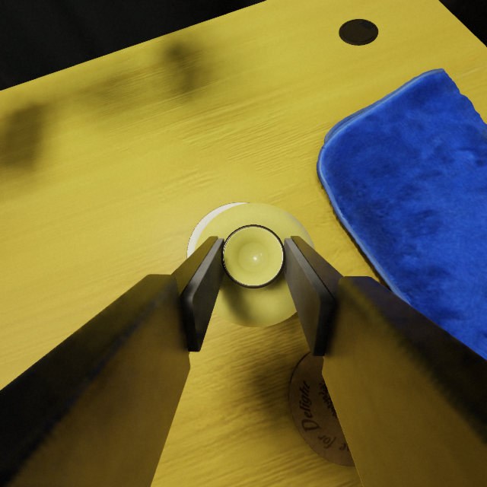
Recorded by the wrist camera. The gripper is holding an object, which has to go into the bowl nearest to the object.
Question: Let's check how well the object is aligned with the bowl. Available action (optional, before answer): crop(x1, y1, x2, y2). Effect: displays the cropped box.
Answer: crop(150, 160, 380, 390)
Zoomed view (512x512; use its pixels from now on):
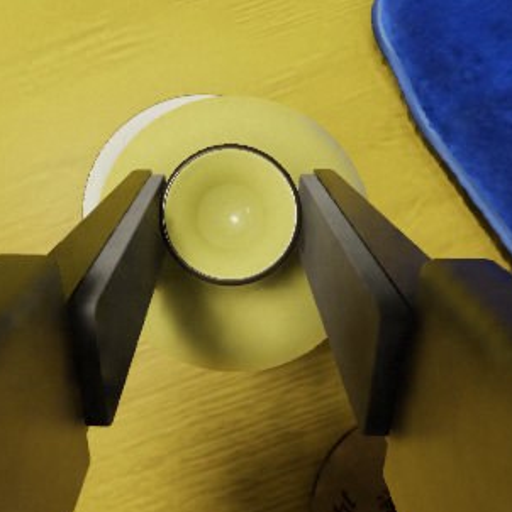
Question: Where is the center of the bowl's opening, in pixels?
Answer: (199, 203)
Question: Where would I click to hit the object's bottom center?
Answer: (230, 225)
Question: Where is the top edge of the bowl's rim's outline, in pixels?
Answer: (199, 98)
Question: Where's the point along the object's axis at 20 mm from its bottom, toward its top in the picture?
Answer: (230, 218)
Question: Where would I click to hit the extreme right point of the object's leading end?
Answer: (370, 224)
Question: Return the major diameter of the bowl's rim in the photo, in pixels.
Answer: 228 px
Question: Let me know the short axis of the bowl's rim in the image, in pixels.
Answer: 219 px
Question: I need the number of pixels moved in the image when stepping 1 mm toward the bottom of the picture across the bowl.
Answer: 2.6
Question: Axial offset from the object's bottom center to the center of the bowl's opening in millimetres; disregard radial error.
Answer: Can't tell exactly from nearly end-on: roughly 30 to 46 mm. A side view would help.
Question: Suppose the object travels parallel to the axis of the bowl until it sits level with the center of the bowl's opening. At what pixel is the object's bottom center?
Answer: (232, 238)
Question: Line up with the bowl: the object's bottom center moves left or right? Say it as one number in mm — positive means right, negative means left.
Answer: -12.4
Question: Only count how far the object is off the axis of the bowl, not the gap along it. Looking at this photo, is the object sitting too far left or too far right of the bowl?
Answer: It's sitting too far right.
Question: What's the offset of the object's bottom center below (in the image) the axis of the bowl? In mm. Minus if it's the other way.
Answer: 13.4
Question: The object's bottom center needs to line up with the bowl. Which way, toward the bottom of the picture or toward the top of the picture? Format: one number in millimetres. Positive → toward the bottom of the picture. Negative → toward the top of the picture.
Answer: -13.4
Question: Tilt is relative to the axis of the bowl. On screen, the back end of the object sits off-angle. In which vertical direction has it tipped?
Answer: Down
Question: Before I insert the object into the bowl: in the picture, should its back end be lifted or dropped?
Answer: Lifted
